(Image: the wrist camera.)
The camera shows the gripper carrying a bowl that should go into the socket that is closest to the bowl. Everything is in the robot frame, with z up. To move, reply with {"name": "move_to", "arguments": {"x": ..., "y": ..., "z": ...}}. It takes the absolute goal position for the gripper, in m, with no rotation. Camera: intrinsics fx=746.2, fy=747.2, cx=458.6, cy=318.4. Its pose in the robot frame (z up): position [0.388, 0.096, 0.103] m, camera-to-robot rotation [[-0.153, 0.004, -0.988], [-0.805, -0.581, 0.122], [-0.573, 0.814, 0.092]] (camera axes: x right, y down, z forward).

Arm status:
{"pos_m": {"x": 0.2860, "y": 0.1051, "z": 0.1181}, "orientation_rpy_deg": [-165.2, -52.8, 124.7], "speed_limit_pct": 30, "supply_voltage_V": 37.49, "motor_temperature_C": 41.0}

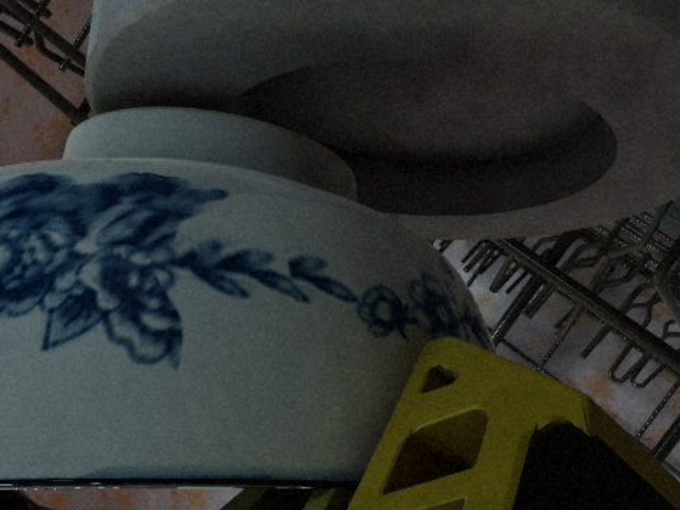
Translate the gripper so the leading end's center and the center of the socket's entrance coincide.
{"name": "move_to", "arguments": {"x": 0.2805, "y": 0.0768, "z": 0.0955}}
